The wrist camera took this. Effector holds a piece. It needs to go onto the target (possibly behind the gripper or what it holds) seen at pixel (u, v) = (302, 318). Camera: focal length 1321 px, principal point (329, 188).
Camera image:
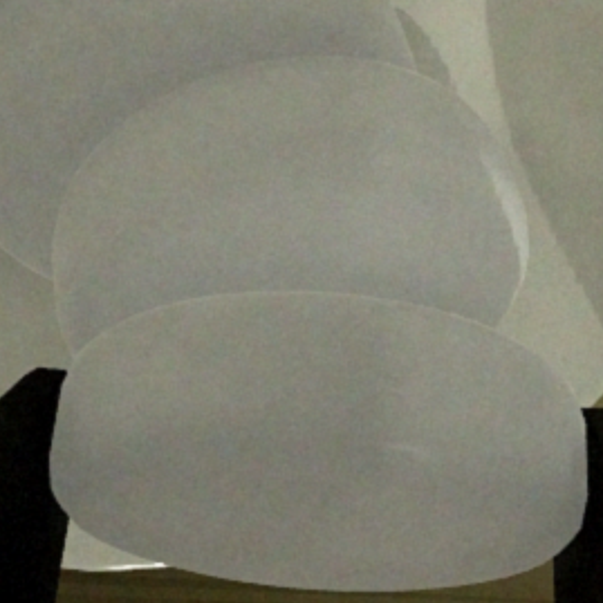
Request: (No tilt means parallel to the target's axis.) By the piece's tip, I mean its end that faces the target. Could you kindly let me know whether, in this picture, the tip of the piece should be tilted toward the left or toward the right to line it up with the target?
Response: The tip should be tilted toward the left.

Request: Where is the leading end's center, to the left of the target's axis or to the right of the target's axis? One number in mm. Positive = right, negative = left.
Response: 0

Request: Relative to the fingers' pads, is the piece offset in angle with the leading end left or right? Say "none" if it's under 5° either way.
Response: none

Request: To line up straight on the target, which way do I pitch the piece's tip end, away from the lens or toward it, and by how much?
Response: Away from the lens, 12°
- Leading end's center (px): (324, 387)
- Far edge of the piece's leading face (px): (353, 466)
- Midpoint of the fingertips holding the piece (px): (319, 441)
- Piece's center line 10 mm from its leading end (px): (316, 501)
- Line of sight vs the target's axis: 53°
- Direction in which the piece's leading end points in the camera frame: [0.06, -0.87, 0.50]
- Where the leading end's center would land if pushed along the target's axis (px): (307, 315)
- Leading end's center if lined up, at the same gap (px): (319, 390)
